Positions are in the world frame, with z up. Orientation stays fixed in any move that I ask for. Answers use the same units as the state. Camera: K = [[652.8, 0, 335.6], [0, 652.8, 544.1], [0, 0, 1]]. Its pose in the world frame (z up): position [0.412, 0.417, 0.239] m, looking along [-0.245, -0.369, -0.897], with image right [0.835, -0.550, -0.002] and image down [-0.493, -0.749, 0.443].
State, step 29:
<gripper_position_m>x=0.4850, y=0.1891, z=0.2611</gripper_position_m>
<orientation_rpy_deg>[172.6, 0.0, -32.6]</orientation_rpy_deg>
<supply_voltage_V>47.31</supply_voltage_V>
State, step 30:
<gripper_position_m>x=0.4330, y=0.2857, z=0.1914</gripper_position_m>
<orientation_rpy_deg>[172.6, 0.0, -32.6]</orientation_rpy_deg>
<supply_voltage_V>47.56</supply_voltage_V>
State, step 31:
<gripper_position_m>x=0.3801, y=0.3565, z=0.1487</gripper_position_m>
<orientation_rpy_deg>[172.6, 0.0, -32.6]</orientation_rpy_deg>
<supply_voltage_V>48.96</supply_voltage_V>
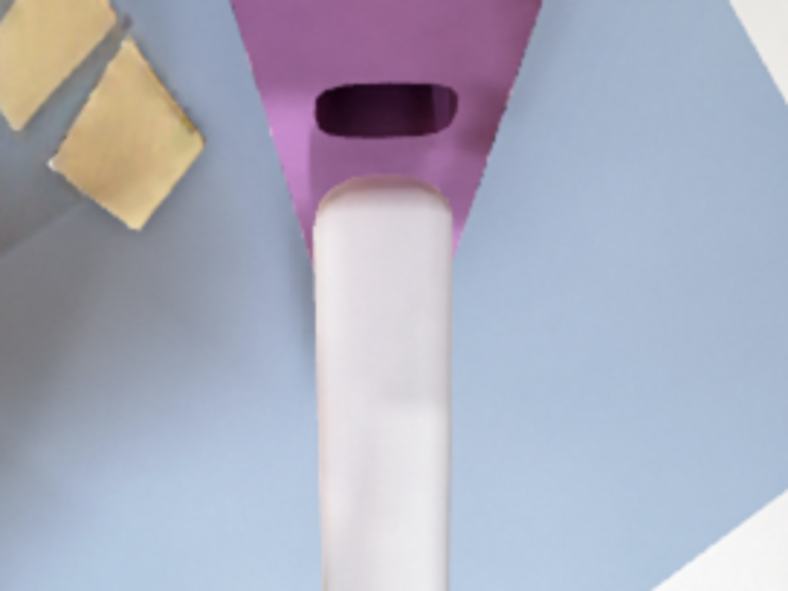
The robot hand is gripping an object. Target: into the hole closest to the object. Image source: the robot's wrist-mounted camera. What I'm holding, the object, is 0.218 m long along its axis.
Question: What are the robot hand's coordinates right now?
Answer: x=0.3801, y=0.3565, z=0.1487
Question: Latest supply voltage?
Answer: 48.96 V
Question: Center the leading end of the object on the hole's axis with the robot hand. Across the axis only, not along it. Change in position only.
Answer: x=-0.0001, y=-0.0015, z=-0.0036
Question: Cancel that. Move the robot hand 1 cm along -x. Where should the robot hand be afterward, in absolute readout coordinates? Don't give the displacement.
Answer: x=0.3701, y=0.3565, z=0.1487
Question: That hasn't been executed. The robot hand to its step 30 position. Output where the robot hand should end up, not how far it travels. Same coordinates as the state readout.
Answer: x=0.4330, y=0.2857, z=0.1914
